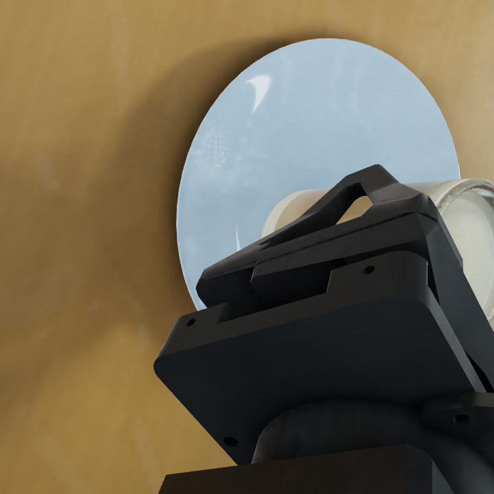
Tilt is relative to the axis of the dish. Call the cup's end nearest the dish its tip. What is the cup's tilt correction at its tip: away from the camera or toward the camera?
The tip needs 5° away from the camera.
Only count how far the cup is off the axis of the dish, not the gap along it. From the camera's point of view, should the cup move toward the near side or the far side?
Toward the far side.
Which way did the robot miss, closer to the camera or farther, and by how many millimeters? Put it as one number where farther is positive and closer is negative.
-19.8 mm
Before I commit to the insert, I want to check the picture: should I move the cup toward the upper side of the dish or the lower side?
Move it toward the upper side in the picture.
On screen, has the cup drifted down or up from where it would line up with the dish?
Down
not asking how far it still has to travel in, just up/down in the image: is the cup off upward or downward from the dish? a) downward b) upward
a
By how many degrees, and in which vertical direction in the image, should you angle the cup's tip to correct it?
4° up
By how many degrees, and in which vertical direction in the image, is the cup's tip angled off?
4° down
